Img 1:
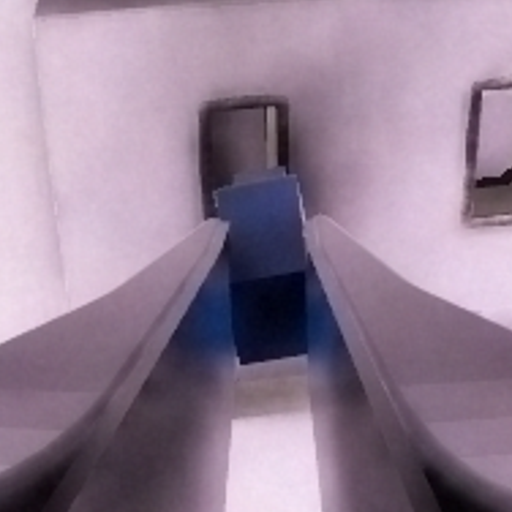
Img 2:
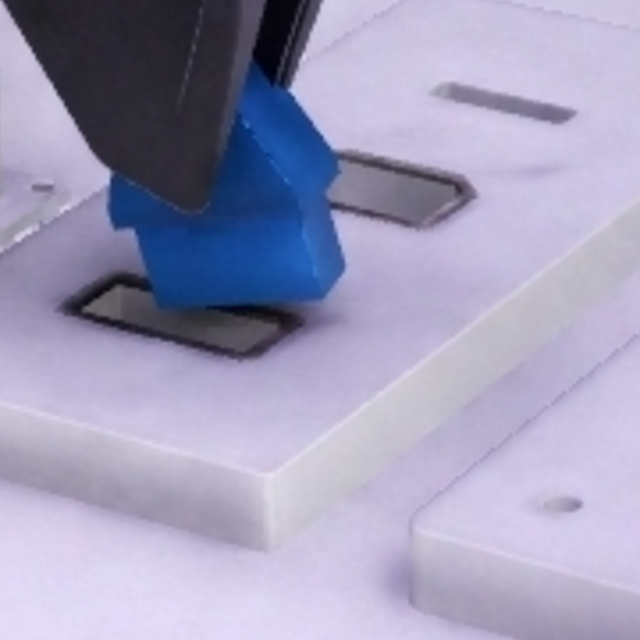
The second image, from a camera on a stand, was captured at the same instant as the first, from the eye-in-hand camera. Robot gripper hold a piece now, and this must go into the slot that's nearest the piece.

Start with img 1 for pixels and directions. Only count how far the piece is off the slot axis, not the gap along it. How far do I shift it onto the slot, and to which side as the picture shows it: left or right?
1.1 mm to the left
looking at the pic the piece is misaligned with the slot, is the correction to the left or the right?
to the left
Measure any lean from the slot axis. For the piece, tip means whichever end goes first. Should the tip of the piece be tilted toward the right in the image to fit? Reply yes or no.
no
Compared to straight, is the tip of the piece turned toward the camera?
No
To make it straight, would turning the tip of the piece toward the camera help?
Yes
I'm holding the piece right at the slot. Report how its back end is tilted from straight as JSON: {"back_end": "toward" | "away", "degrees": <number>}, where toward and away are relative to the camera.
{"back_end": "toward", "degrees": 13}
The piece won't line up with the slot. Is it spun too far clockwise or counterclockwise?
It's spun 9° too far counterclockwise.
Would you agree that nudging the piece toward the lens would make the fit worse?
No
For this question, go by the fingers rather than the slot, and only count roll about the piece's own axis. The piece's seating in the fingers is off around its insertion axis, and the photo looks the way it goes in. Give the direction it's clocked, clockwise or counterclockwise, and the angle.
counterclockwise, 9°
